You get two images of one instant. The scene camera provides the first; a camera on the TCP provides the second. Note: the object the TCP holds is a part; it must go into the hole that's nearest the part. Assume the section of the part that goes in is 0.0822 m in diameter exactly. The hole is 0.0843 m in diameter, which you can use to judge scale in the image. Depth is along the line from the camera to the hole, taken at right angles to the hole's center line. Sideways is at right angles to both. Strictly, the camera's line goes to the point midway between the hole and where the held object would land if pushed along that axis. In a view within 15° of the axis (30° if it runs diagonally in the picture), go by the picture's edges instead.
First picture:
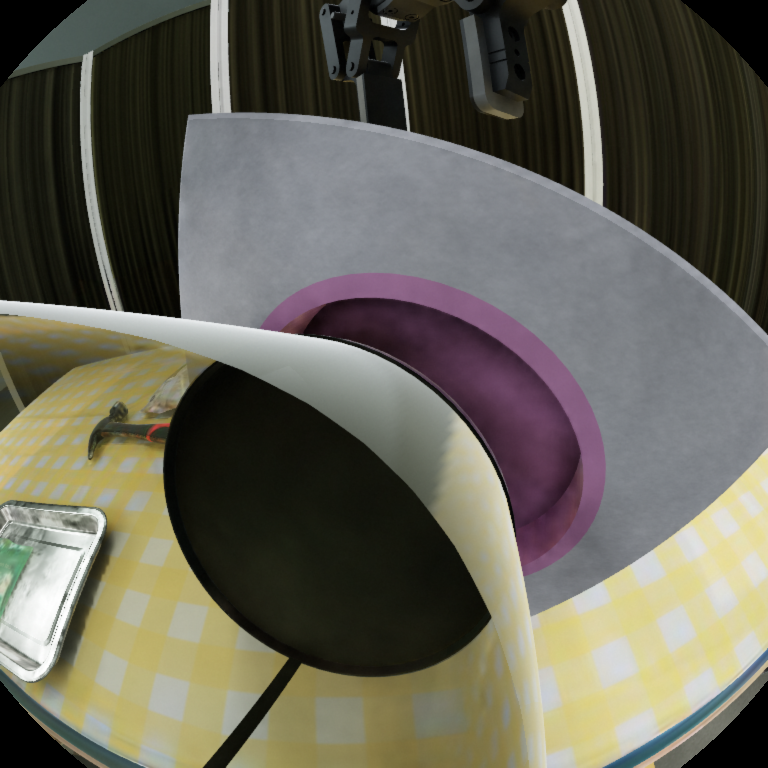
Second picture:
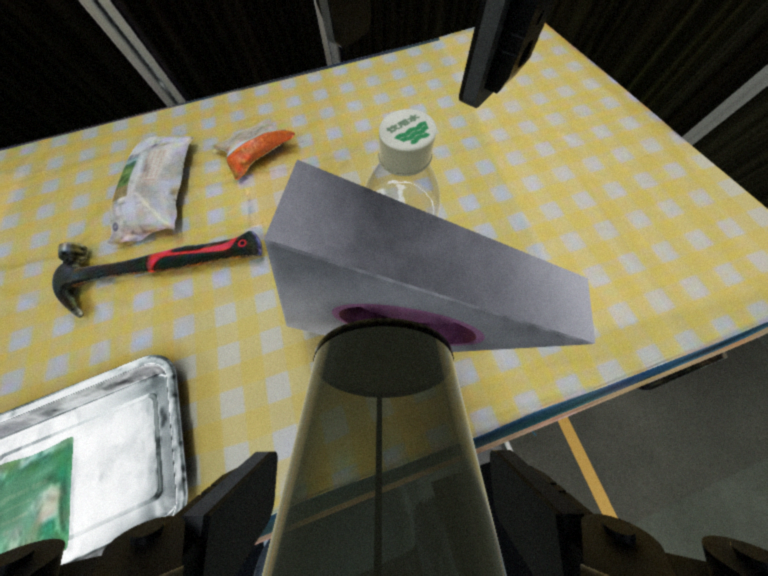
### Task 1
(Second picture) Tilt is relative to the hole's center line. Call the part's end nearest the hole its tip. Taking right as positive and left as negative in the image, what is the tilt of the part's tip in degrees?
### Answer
-10°
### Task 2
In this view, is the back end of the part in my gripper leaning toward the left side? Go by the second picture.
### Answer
No
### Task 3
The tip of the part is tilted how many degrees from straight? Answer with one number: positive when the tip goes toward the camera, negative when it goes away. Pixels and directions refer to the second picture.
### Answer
-27°
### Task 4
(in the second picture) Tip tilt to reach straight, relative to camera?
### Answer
27° toward the camera.
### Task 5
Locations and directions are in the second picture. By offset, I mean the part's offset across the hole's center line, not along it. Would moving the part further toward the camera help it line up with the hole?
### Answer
Yes
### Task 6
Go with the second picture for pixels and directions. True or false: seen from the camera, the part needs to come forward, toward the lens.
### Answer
True
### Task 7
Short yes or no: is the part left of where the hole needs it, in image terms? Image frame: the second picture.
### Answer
Yes
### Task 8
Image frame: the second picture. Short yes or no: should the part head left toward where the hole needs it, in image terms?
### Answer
No
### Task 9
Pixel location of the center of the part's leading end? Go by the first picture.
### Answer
(309, 534)
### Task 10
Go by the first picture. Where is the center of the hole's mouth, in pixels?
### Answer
(393, 477)
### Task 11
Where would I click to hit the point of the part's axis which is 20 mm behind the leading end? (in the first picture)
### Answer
(256, 586)
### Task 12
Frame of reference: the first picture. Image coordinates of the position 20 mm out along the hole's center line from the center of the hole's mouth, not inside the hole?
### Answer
(351, 542)
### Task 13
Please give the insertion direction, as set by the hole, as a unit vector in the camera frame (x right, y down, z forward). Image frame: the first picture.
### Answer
[0.44, -0.47, 0.76]
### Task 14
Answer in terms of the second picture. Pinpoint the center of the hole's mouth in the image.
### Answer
(404, 328)
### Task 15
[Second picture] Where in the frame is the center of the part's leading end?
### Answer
(383, 361)
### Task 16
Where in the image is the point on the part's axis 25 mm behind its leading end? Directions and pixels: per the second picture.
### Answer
(383, 403)
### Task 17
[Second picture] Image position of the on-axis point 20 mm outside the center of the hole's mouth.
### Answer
(399, 361)
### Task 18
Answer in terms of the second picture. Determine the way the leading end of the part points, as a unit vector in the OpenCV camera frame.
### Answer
[0.00, -0.68, 0.73]
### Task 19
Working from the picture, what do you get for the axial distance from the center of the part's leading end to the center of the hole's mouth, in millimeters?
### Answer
21.6
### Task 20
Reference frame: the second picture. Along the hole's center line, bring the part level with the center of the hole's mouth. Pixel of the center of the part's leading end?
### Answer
(389, 326)
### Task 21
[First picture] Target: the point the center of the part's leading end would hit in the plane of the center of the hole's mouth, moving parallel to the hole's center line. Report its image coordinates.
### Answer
(359, 470)
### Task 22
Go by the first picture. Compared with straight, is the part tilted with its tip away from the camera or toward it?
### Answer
It's tilted with its tip away from the camera.
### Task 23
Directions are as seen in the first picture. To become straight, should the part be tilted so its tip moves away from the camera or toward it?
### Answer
It should be tilted so its tip moves toward the camera.
